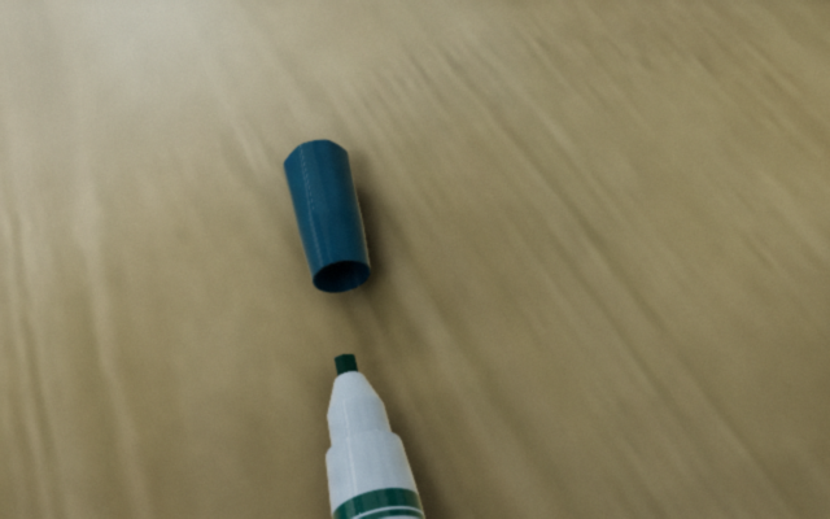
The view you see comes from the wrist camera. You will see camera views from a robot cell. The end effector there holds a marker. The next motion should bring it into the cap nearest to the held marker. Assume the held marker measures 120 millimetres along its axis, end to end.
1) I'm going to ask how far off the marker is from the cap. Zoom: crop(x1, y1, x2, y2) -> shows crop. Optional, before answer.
crop(190, 239, 470, 519)
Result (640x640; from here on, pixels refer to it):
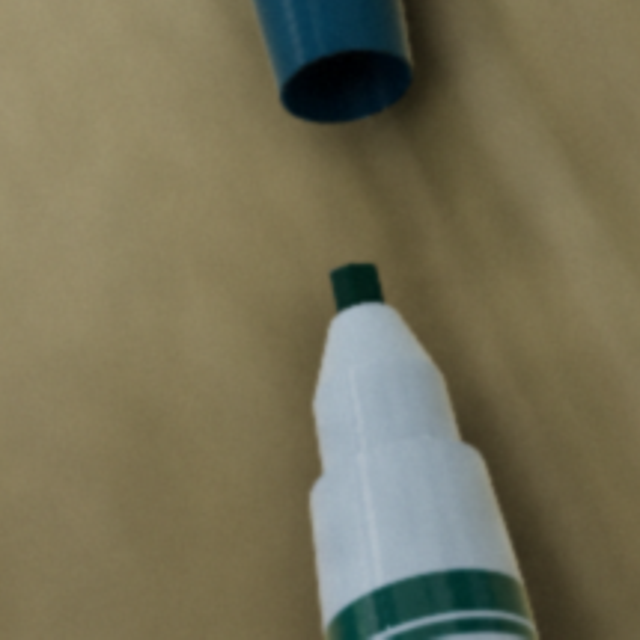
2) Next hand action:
Tilt the marker's back end 7° farther from the camera, pivoting on its leading end. Move the marker 4 mm right. Then push it straight in.
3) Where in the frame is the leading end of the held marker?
(347, 262)
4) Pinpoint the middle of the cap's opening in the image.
(347, 86)
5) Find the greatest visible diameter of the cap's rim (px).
127 px
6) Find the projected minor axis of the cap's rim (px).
68 px
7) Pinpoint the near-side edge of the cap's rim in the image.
(340, 52)
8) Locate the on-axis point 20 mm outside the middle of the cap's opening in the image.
(386, 257)
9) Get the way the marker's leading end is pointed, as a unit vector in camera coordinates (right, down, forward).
[-0.23, -0.74, 0.63]
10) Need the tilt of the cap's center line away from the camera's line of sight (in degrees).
58°
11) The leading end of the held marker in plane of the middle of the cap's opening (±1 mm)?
No
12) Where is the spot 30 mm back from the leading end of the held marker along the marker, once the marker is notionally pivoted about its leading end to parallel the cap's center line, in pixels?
(411, 560)
